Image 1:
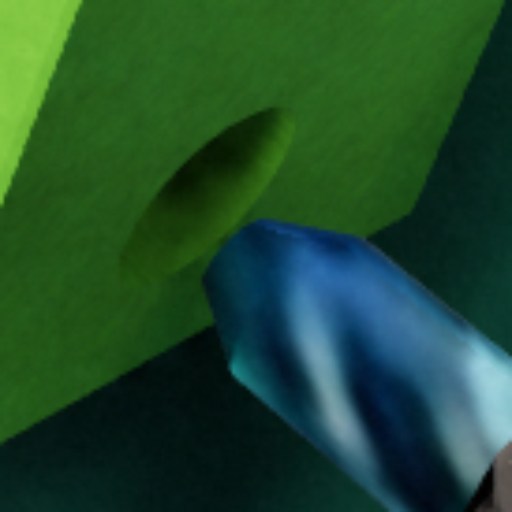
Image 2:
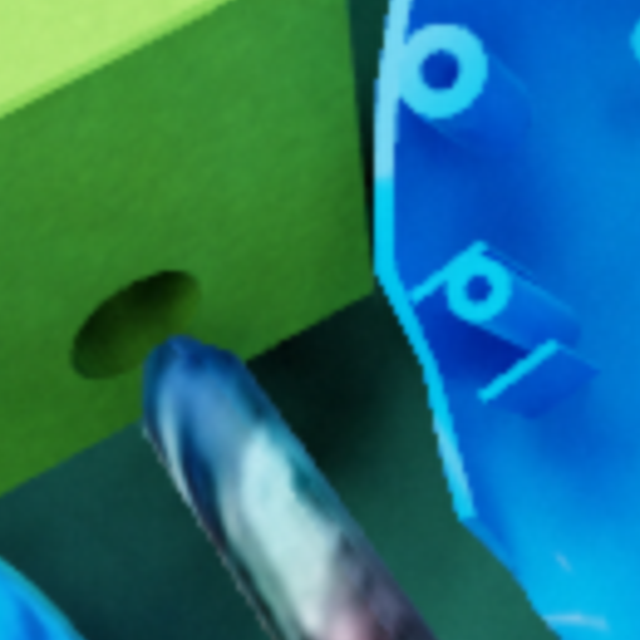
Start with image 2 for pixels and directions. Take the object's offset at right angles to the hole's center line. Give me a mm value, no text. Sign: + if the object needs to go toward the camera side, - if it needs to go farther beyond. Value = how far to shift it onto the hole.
4
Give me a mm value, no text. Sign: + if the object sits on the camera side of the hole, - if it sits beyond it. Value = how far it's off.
-4
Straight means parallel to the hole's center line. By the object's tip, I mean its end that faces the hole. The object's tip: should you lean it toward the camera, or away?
toward
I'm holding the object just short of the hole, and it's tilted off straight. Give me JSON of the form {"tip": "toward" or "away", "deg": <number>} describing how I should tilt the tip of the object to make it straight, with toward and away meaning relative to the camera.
{"tip": "toward", "deg": 6}
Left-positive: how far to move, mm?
1 mm
